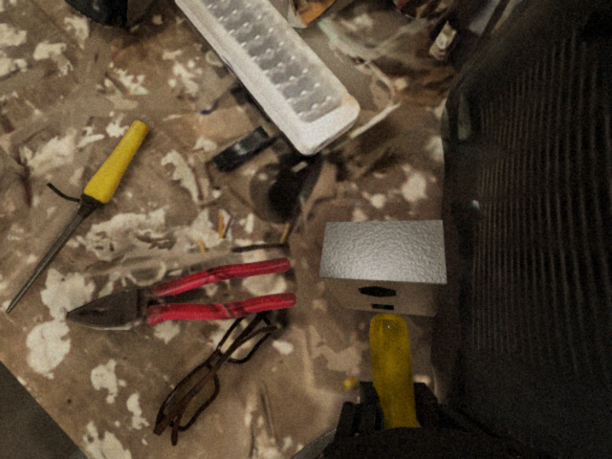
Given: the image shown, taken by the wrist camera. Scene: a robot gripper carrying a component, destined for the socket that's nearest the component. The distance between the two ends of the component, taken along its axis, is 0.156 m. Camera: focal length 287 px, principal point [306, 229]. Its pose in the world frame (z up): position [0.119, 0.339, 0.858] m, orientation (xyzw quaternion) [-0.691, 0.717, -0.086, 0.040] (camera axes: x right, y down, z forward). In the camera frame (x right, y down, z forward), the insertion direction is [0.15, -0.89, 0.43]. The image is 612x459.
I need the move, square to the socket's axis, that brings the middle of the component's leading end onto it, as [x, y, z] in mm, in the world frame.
[0.8, 6.9, -2.4]
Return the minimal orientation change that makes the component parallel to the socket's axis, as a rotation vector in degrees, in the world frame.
[0, 8, -8]
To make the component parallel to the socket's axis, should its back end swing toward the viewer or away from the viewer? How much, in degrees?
Toward, 10°
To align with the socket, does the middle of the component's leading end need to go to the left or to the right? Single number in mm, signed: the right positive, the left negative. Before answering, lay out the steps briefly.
Leading end at [387, 313], socket at [377, 292]
Gap along the axis ≈ 13.7 mm
Pushed straight in, it lands at [388, 292]
Its miss has a component of 11.2 px to the right
Scale that way ≈ 1.52 px/mm
Offset = 11.2 / 1.52 = 7.4 mm
Answer: -7.4
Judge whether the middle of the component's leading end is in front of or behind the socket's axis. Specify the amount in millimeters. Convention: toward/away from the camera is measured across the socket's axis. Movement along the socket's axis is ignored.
Unclear from this view: somewhere between 6.0 mm in front and 6.0 mm behind. A closer look or another angle would help.
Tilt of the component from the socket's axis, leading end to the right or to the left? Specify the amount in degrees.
Left, 5°
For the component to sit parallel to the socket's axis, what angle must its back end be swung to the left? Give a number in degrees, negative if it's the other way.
5
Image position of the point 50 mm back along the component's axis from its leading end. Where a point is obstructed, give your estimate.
[392, 398]
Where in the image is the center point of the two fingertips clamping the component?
[391, 396]
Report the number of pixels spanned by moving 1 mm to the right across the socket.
1.5
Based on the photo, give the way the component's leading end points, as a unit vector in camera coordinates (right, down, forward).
[0.02, -0.95, 0.30]
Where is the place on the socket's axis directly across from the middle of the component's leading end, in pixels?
[376, 312]
